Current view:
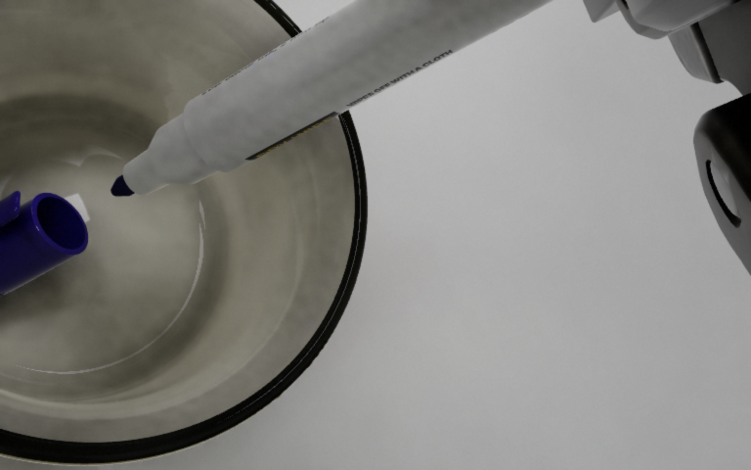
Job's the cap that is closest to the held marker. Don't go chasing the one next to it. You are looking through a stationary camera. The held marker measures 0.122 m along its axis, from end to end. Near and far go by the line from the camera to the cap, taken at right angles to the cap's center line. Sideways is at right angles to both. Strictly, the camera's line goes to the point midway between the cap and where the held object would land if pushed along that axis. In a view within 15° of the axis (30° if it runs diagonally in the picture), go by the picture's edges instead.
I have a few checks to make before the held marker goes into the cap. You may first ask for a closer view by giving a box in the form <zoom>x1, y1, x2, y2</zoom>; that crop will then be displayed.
<zoom>0, 90, 280, 370</zoom>
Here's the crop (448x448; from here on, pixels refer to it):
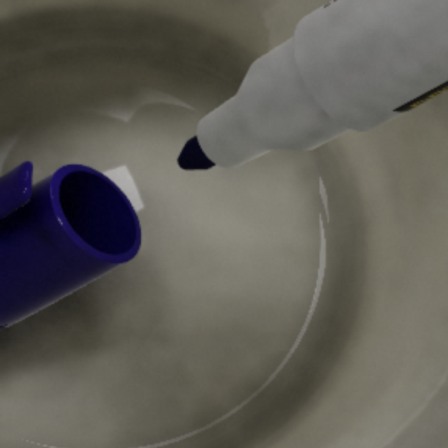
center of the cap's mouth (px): [99, 212]
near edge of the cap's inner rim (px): [72, 228]
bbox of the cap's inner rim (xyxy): [58, 171, 136, 254]
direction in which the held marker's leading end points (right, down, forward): [-0.84, 0.35, 0.42]
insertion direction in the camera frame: [-0.87, 0.44, 0.22]
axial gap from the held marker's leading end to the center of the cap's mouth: 20 mm
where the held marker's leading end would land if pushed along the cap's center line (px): [67, 231]
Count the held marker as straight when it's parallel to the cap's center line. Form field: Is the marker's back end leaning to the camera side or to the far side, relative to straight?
The back end leans 12° to the camera side.
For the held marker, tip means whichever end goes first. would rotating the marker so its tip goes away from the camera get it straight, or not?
no
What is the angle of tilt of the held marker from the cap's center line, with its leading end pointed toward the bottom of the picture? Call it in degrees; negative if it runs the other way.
-1
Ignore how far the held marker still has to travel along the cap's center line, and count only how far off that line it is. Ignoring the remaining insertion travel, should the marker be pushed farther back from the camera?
Yes.
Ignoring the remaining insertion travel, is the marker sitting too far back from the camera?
No.
